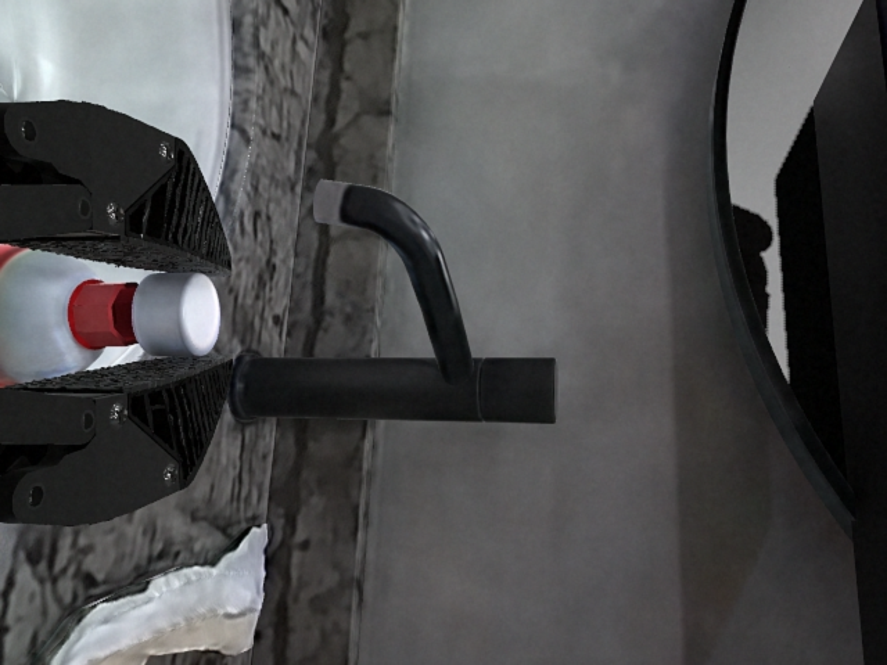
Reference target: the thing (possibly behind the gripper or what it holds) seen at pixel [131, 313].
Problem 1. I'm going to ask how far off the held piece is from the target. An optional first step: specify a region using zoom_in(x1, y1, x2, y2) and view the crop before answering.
zoom_in(40, 200, 220, 380)
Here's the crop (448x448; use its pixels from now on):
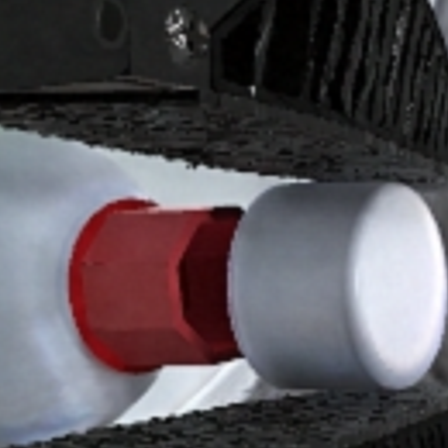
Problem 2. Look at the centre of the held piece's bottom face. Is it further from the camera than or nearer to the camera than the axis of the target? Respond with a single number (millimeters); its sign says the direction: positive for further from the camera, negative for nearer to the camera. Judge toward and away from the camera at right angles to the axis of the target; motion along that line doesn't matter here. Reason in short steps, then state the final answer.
Leading end at (279, 287), target at (226, 284)
Gap along the axis ≈ 3.9 mm
Pushed straight on, it lands at (249, 287)
Its miss has a component of 23.1 px further from the camera
Scale that way ≈ 6.28 px/mm
Offset = 23.1 / 6.28 = 3.7 mm
Answer: 3.7
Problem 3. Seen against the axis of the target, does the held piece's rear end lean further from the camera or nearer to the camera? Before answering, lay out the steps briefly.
If it were straight, the held piece would be seen about 52° from end-on
It's seen about 61° from end-on
Its rear end leans 61 - 52 = 9° further from the camera, so its leading end points nearer to the camera
Answer: Further
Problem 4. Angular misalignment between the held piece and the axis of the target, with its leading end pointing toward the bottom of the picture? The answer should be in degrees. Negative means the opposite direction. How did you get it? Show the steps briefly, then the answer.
Leading end at (279, 287)
10 mm back along its center line: (366, 286)
If it were straight, that would be at (358, 285)
The difference has a component of 1.5 px toward the bottom of the picture
At about 9.12 px/mm, that's 1.5 / 9.12 = 0.2 mm
Its rear end leans asin(0.2 / 10) = 1° that way, so its leading end points toward the top of the picture
Answer: -1
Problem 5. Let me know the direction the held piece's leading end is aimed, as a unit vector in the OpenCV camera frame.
[-1.00, 0.00, 0.09]
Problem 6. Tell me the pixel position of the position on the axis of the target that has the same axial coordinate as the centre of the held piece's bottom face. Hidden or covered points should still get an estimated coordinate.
(257, 283)
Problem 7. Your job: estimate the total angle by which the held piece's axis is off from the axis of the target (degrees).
9
